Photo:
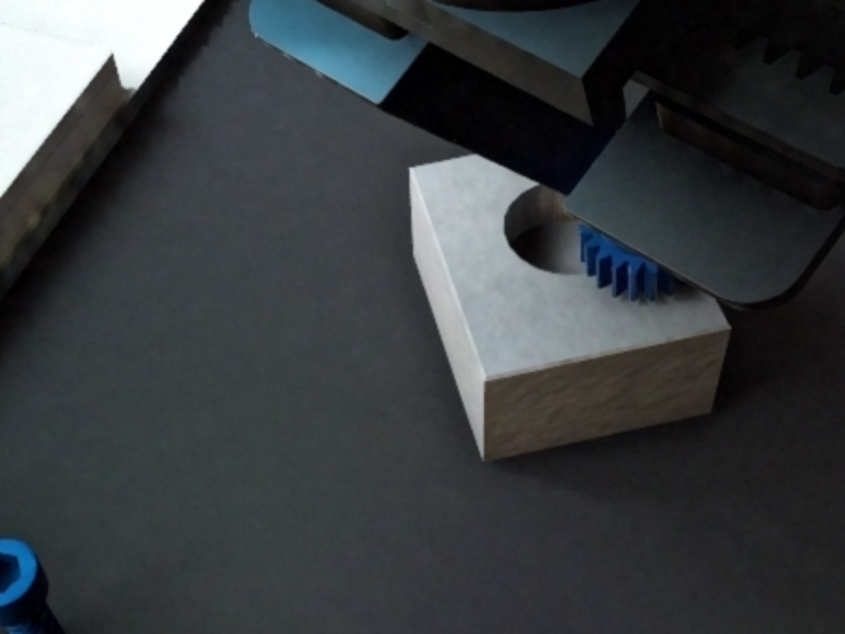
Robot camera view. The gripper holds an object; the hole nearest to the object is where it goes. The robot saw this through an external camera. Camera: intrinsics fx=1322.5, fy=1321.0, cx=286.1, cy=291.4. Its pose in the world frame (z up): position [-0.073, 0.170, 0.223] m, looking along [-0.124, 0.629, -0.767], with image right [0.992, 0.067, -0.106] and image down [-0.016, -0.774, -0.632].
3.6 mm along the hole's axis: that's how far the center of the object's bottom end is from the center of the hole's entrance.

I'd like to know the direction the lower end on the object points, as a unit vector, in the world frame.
[0.10, 0.14, -0.98]
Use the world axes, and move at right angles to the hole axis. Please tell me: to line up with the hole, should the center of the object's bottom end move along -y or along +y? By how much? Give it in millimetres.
+y, 10 mm
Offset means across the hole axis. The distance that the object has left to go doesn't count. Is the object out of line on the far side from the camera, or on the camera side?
On the camera side, 8 mm.
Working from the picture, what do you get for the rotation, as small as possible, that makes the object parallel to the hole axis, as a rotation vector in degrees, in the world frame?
[-8, 6, 0]
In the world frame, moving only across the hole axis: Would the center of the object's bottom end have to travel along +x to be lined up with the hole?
No
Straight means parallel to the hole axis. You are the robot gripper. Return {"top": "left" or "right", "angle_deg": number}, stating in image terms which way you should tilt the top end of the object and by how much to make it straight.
{"top": "right", "angle_deg": 4}
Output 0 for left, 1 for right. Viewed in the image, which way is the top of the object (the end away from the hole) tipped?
0
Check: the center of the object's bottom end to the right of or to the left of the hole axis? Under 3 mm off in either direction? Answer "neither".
Right
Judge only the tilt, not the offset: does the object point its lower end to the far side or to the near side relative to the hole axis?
Far side
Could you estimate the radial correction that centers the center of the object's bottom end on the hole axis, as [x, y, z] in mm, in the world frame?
[-12.6, 9.8, 0.0]
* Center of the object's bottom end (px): (641, 250)
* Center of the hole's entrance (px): (568, 226)
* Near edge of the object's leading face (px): (636, 302)
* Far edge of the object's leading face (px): (645, 201)
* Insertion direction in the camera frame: [0.11, 0.63, 0.77]
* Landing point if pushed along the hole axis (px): (639, 263)
